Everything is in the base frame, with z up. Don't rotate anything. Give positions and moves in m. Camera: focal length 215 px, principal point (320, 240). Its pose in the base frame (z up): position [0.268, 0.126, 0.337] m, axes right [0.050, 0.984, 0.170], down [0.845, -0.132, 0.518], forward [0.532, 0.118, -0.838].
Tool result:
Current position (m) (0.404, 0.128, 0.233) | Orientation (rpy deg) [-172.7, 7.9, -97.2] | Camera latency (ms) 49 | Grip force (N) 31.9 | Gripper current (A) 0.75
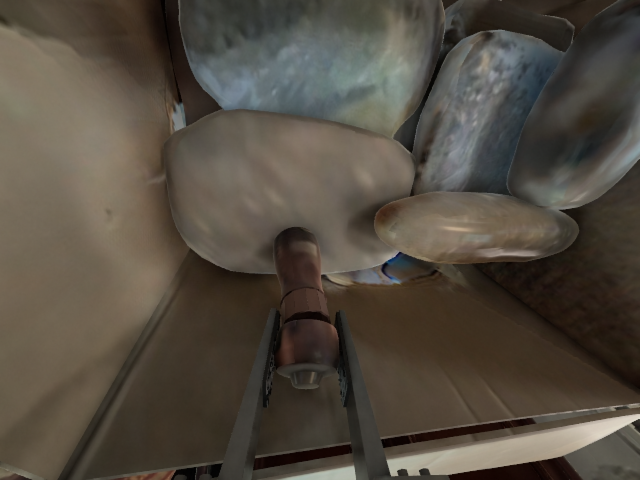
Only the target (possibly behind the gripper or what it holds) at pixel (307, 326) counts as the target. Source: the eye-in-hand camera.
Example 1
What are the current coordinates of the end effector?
(0.404, 0.128, 0.233)
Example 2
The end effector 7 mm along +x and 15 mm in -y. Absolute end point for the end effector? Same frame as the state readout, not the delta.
(0.411, 0.113, 0.233)
